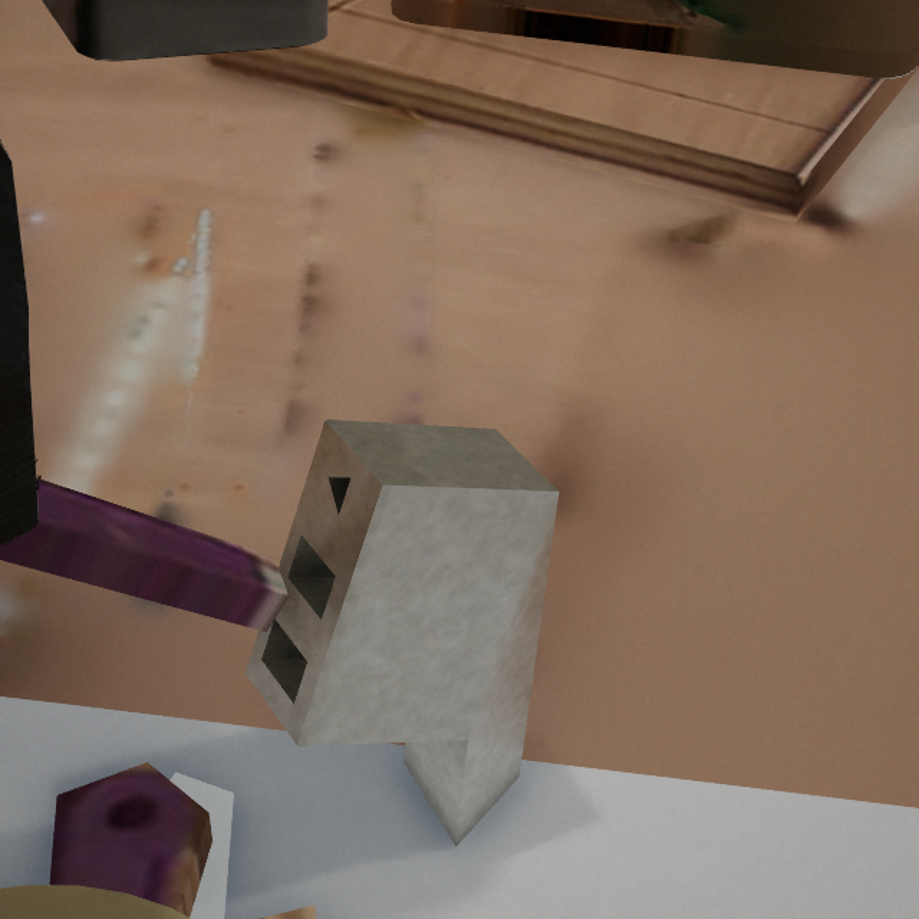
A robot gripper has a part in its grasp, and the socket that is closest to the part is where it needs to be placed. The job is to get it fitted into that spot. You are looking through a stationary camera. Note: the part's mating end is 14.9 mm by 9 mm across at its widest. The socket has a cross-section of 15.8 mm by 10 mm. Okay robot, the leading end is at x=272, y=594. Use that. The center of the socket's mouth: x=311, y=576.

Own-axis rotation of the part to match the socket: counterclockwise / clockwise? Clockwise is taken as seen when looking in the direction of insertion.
Counterclockwise

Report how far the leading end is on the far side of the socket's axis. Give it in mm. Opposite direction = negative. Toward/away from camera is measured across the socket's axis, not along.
4.3

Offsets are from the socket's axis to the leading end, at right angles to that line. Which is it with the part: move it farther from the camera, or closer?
Move it closer to the camera, 4.3 mm.

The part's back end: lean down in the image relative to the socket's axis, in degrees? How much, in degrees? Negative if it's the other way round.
-15

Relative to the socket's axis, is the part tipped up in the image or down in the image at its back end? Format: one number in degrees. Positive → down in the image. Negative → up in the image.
-15
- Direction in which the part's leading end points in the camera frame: [0.80, 0.29, 0.53]
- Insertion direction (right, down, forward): [0.83, 0.04, 0.56]
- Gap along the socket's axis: 6.3 mm
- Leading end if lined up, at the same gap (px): x=283, y=576
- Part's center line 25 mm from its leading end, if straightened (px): x=157, y=594
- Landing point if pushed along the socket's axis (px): x=300, y=595
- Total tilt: 15°
